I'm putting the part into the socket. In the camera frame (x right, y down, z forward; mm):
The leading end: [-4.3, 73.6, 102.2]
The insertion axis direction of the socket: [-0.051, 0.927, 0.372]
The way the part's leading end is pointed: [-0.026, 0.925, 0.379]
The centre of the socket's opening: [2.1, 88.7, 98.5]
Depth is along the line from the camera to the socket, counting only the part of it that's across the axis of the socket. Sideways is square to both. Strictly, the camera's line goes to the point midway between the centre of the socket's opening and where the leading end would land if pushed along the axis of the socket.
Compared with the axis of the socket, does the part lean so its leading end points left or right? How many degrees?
1 deg right
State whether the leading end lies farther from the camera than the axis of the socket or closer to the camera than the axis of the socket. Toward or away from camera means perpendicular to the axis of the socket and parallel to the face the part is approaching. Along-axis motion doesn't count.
Farther
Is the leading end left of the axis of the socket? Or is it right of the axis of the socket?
Left
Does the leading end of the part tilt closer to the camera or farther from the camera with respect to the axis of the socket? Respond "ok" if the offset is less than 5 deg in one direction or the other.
ok
